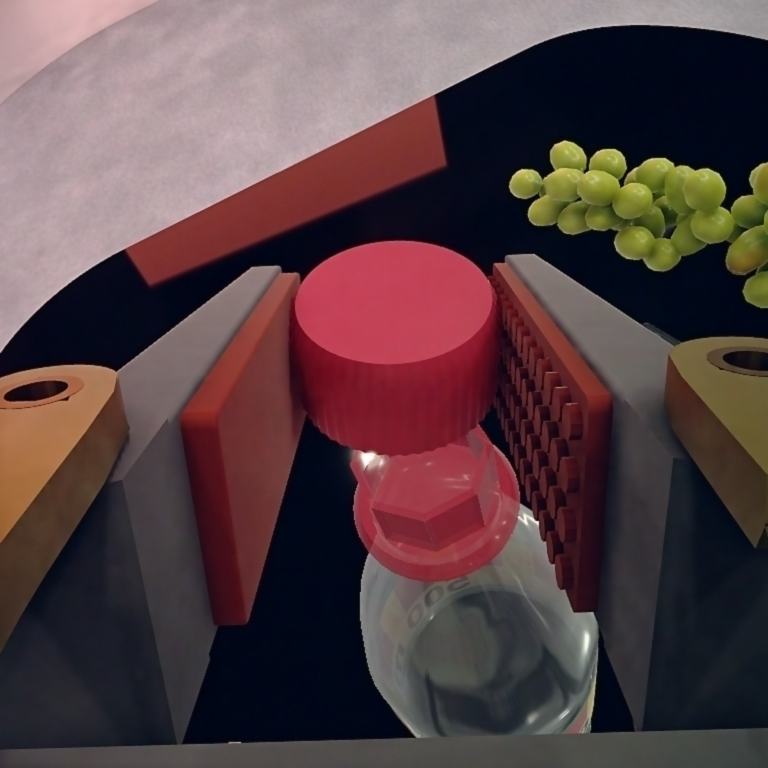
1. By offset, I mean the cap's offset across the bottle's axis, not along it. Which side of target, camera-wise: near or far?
Far.
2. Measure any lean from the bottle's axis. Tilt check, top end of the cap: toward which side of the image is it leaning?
Right
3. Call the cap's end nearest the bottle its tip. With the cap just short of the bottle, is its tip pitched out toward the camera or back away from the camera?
Out toward the camera
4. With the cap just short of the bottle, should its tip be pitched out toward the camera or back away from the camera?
Back away from the camera
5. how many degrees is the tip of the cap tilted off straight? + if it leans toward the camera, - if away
+5°
